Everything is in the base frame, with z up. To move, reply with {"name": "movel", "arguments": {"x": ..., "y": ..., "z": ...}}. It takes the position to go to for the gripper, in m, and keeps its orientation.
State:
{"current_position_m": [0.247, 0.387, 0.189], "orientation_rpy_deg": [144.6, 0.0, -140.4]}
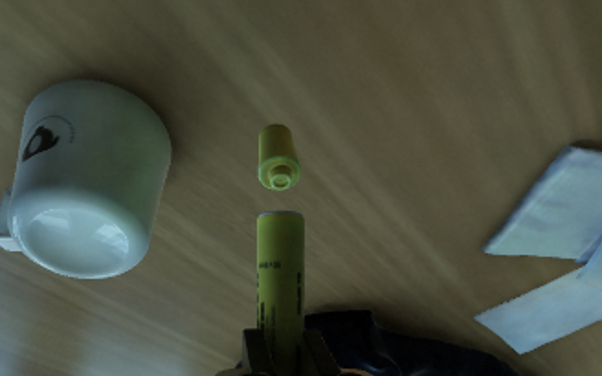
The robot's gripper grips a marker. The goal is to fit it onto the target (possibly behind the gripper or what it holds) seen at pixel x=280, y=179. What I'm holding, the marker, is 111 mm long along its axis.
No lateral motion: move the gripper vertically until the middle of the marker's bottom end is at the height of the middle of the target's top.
{"name": "movel", "arguments": {"x": 0.247, "y": 0.387, "z": 0.165}}
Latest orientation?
[144.6, 0.0, -140.4]
